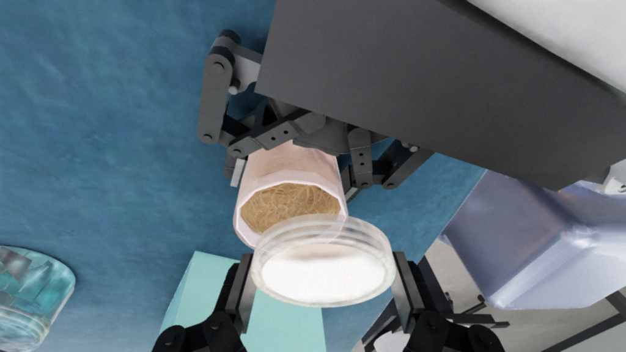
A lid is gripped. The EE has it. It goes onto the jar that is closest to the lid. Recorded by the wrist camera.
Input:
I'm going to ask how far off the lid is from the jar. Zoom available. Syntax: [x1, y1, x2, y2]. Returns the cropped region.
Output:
[220, 112, 460, 352]
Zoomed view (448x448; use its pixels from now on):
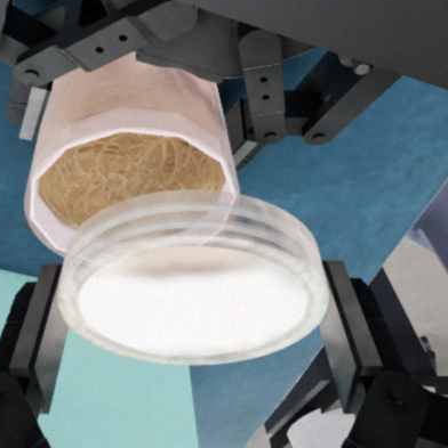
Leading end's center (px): (191, 269)
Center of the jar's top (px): (131, 207)
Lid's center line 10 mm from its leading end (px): (191, 298)
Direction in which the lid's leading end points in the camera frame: [0.01, -0.67, 0.74]
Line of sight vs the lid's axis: 59.7°
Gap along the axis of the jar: 25.6 mm
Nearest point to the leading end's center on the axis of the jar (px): (133, 268)
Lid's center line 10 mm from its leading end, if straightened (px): (195, 297)
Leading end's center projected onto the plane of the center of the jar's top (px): (182, 210)
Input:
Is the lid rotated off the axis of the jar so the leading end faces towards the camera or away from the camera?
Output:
Towards
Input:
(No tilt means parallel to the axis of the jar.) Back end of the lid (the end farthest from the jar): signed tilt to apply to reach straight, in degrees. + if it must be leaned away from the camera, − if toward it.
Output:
-2.8°
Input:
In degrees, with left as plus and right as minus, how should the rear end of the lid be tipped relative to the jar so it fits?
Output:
-6.1°
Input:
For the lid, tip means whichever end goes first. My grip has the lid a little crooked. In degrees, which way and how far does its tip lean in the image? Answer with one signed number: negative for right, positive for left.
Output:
-6.1°
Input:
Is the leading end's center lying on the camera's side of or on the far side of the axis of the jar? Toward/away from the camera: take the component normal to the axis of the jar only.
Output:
Far side
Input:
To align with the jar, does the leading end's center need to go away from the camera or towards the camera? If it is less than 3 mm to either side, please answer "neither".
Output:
Towards
